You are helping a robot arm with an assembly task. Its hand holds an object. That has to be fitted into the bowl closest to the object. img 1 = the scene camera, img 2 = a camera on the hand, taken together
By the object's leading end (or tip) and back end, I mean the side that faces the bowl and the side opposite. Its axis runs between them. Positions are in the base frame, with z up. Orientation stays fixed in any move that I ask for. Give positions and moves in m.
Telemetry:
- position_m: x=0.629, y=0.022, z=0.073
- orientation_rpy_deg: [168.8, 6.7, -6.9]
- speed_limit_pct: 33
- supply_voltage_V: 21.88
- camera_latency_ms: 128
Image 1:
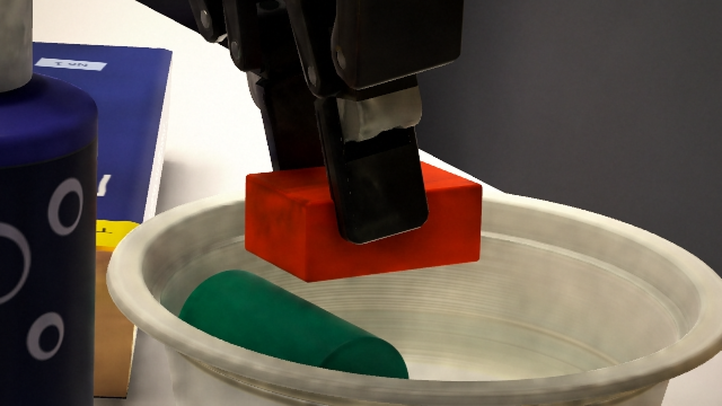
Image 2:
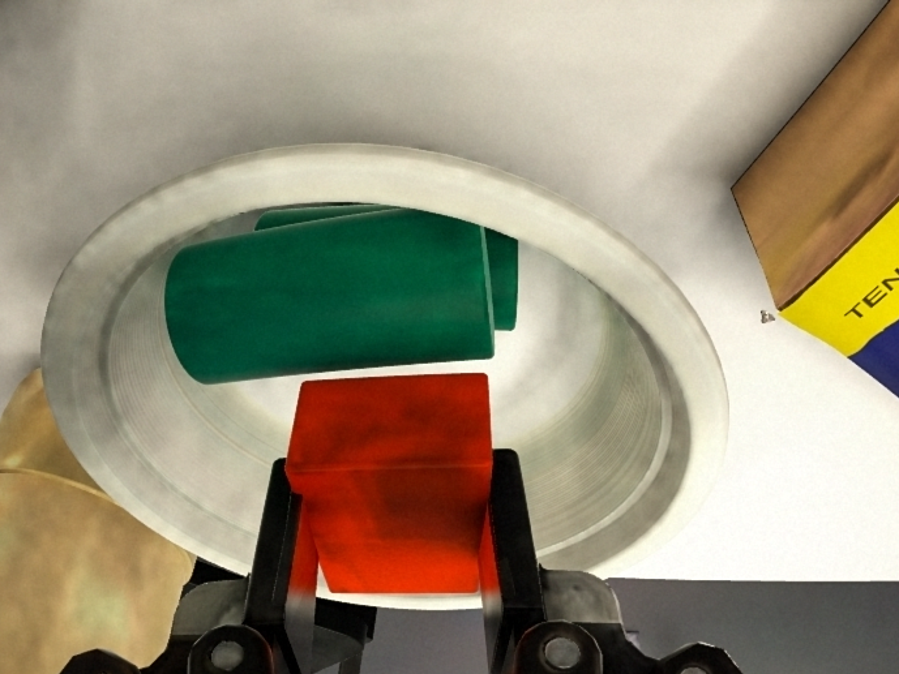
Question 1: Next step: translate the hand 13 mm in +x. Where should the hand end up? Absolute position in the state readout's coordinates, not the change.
x=0.642, y=0.022, z=0.073
